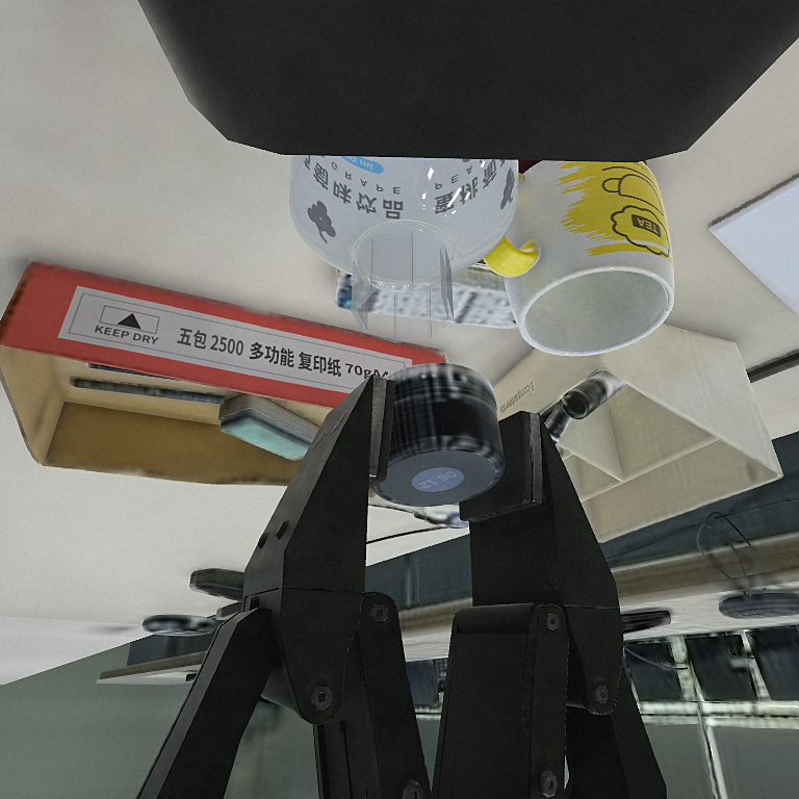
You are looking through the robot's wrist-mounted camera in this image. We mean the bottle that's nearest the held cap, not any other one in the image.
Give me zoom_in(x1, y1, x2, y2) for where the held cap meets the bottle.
zoom_in(260, 220, 590, 550)
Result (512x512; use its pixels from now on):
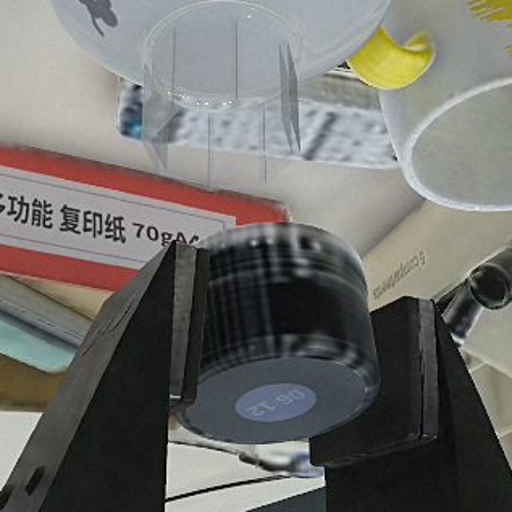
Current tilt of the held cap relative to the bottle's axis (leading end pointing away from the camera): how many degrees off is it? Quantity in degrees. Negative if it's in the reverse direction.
7
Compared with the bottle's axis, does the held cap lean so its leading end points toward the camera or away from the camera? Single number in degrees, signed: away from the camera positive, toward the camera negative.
7
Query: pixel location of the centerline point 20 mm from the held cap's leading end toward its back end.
x=275, y=401
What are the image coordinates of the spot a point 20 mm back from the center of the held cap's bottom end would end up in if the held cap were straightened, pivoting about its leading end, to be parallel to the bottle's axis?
x=262, y=408
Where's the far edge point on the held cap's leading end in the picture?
x=259, y=338
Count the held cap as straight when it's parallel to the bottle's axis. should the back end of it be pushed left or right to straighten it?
left
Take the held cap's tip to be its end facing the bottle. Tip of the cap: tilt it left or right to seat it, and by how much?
Right by 5°
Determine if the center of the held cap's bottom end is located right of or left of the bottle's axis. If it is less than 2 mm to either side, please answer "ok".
Right
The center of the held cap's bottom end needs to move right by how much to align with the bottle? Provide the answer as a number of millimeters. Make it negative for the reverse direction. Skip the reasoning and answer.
-5.6
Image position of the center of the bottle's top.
x=221, y=148
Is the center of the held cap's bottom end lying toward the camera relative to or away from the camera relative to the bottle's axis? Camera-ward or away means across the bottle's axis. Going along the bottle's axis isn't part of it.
Away
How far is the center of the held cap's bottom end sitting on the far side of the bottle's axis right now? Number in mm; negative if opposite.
1.7
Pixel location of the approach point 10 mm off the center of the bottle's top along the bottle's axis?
x=221, y=200
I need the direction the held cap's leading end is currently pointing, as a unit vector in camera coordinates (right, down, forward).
[-0.09, -0.82, 0.57]
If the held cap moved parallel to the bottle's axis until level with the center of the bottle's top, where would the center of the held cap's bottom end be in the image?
x=255, y=154
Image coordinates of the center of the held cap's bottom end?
x=259, y=284
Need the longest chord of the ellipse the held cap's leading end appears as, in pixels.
208 px
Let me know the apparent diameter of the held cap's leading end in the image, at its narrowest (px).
116 px
